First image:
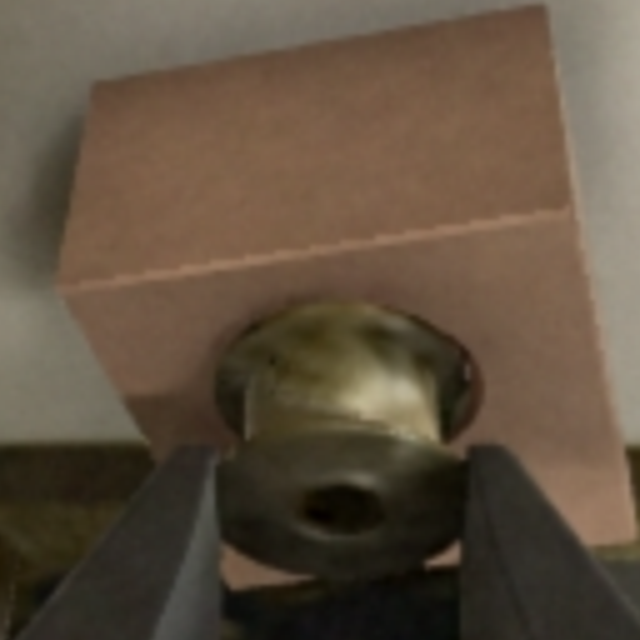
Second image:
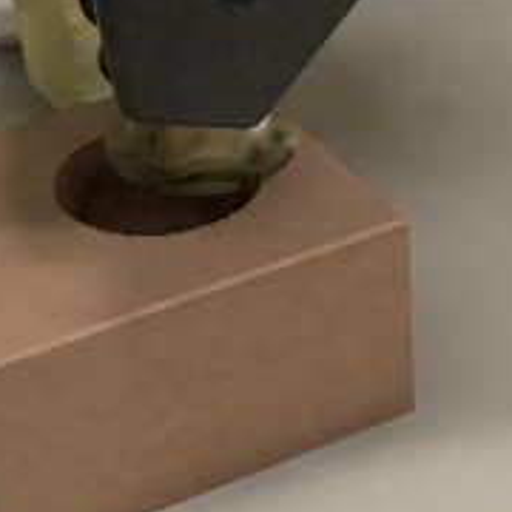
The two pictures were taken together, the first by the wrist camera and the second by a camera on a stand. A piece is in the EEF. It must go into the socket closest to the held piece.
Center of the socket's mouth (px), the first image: (349, 393)
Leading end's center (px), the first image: (341, 384)
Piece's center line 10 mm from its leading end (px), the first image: (341, 491)
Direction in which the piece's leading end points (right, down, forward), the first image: [-0.01, -0.69, 0.72]
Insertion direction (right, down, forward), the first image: [0.00, -0.71, 0.71]
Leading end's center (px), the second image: (201, 143)
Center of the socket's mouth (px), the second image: (158, 176)
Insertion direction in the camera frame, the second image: [0.06, 0.90, 0.44]
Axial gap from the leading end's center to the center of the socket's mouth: 0.003 m
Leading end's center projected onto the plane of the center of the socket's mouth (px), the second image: (203, 165)
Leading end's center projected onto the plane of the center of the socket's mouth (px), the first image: (342, 357)
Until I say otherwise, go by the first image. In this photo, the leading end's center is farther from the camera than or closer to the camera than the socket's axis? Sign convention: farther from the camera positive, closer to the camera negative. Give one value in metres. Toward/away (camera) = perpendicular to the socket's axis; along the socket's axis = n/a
-0.005
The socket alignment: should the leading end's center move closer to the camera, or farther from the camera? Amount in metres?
0.005 m farther
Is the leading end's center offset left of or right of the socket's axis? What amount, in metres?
0.001 m left
